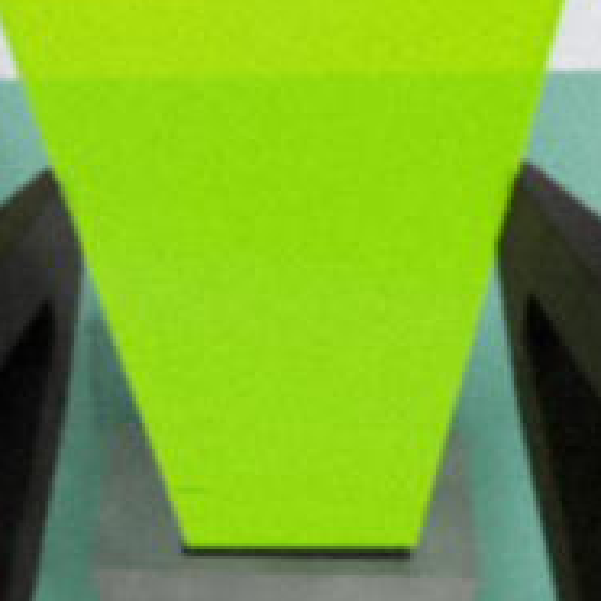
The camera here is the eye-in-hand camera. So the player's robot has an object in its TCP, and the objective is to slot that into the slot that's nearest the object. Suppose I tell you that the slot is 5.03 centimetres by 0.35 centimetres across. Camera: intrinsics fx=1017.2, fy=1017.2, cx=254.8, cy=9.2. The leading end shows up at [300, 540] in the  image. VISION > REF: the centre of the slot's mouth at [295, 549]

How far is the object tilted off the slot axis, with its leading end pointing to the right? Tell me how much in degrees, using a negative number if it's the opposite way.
1

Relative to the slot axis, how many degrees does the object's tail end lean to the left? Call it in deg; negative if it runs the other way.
1

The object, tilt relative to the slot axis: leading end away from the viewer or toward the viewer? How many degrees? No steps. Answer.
Away, 6°

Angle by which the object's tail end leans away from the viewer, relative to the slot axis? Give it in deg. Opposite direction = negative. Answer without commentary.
-6

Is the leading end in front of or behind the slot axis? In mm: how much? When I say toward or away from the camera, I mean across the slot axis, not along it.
Behind, 0.6 mm

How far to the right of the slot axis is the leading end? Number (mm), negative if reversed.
1.1

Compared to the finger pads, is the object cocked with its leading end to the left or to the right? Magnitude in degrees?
0°

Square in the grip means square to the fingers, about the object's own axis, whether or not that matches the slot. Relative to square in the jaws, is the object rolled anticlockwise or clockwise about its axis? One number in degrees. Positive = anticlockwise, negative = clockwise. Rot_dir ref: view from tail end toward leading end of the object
0

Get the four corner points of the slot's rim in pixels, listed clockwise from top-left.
[182, 538], [410, 543], [411, 560], [181, 555]

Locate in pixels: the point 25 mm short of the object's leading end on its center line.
[299, 506]

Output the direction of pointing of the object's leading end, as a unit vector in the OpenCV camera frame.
[0.05, 0.66, 0.75]

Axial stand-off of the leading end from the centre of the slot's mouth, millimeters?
3.4 mm

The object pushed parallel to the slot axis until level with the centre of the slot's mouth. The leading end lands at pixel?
[300, 546]
